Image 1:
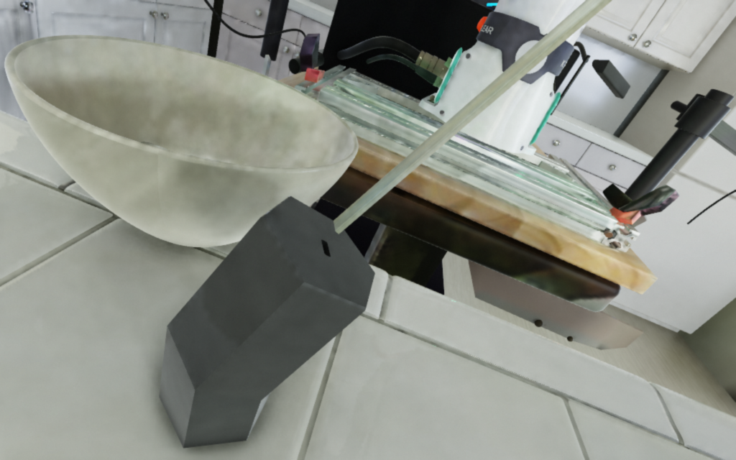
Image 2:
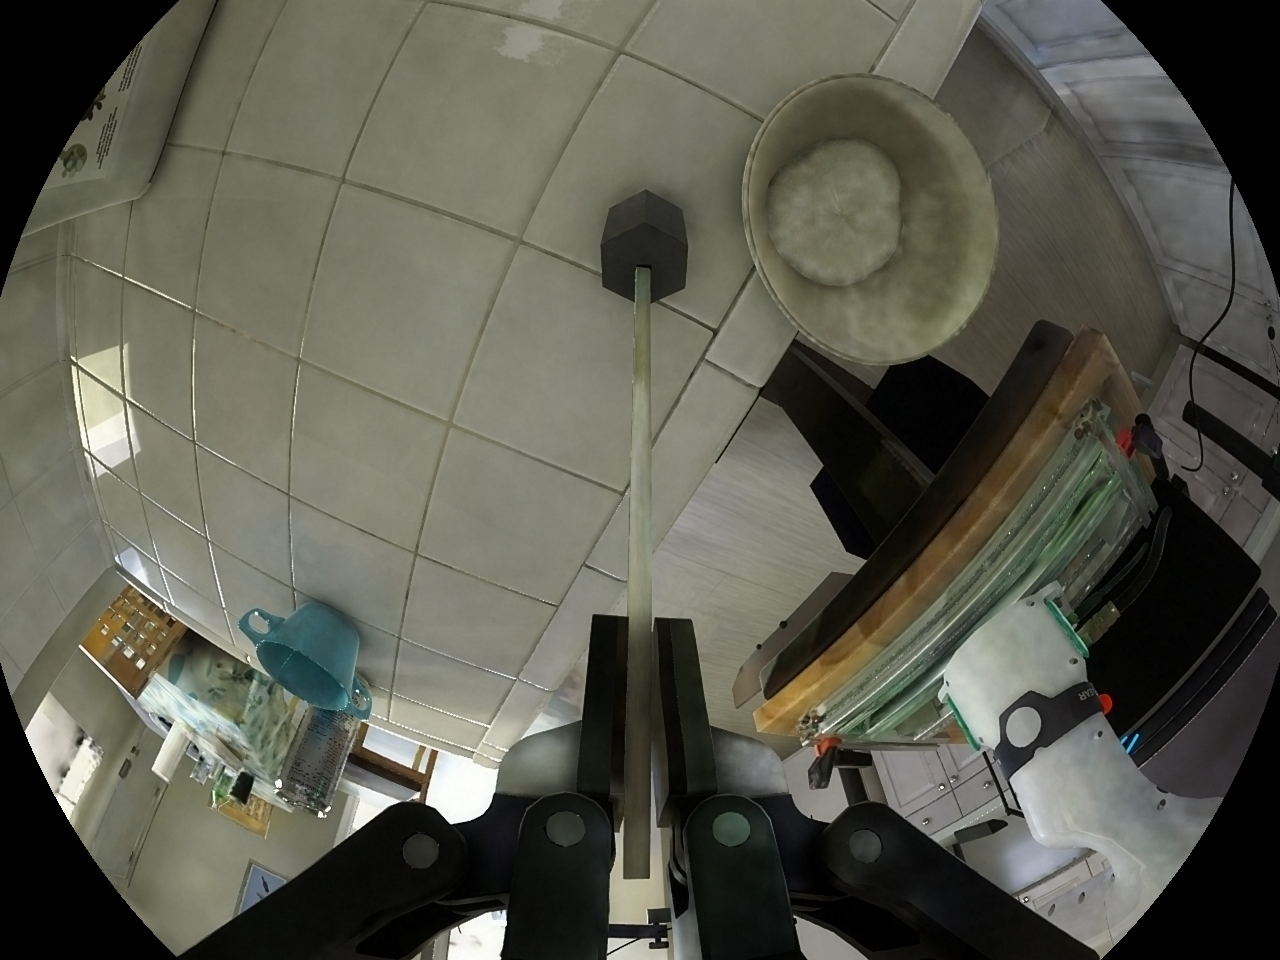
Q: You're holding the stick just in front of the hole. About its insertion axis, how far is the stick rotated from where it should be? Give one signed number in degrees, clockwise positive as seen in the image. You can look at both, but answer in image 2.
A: +8°

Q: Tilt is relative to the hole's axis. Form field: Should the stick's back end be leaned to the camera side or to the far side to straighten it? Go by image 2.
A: The back end should be leaned 6° to the camera side.

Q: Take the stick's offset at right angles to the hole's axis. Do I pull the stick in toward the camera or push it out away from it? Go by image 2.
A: Push it out away from the camera, 2.3 mm.

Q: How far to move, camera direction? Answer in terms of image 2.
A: 2.3 mm away from the camera.

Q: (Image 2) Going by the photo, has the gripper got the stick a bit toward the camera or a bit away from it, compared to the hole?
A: A bit toward the camera, 2.3 mm.
